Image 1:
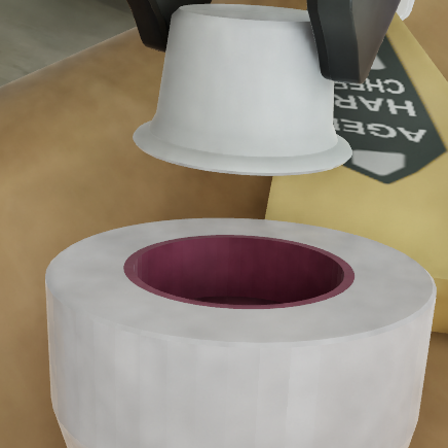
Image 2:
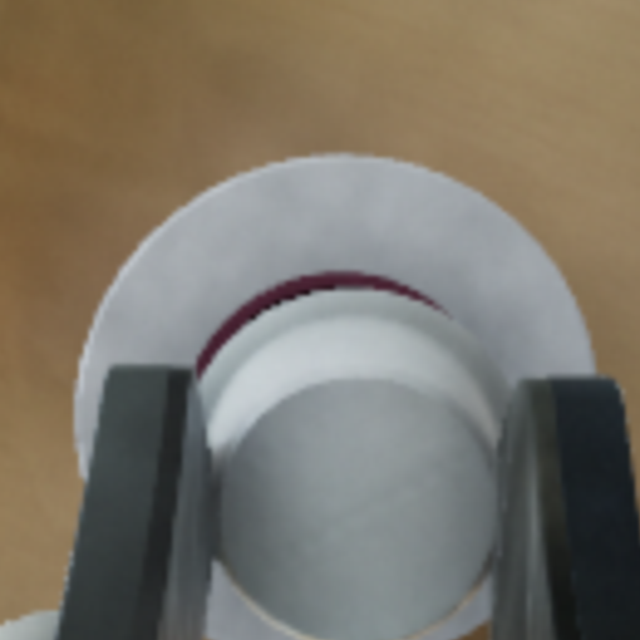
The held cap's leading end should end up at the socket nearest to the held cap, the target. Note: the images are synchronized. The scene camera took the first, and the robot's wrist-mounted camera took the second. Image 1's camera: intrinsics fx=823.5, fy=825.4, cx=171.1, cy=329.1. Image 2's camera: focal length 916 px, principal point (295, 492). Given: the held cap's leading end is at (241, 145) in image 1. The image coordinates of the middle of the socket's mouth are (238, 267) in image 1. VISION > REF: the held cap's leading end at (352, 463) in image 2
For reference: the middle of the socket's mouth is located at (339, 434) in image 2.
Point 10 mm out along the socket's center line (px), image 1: (240, 216)
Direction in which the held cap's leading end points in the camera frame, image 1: [-0.05, 0.89, 0.45]
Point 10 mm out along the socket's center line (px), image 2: (345, 451)
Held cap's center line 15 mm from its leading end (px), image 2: (356, 496)
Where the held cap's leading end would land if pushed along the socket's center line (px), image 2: (337, 421)
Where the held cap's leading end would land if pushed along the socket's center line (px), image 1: (235, 270)
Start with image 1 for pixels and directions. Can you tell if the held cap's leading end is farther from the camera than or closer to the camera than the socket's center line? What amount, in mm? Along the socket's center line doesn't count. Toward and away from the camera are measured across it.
2 mm closer
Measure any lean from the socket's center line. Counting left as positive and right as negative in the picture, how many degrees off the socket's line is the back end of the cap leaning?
-3°
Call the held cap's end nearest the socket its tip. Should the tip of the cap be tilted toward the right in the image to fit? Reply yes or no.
yes
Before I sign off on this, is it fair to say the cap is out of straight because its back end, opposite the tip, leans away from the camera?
No
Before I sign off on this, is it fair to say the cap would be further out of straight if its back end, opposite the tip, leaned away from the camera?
No
